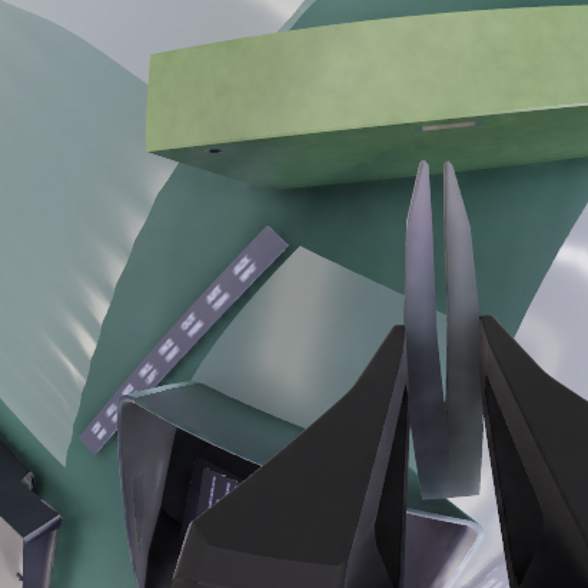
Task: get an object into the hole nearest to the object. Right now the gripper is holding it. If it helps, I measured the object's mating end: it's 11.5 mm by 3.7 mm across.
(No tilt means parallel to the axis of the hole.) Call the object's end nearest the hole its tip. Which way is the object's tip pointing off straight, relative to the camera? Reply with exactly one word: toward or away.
toward
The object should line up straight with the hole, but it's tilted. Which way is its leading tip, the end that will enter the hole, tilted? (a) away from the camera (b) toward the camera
b
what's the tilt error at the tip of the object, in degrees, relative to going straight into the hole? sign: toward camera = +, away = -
+16°
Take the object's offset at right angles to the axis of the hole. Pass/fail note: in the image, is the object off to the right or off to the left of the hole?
Off to the left
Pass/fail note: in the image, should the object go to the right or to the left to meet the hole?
To the right
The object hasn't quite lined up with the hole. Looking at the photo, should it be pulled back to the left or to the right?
It should be pulled back to the right.
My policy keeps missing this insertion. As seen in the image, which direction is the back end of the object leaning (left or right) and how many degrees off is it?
Left, 5 degrees
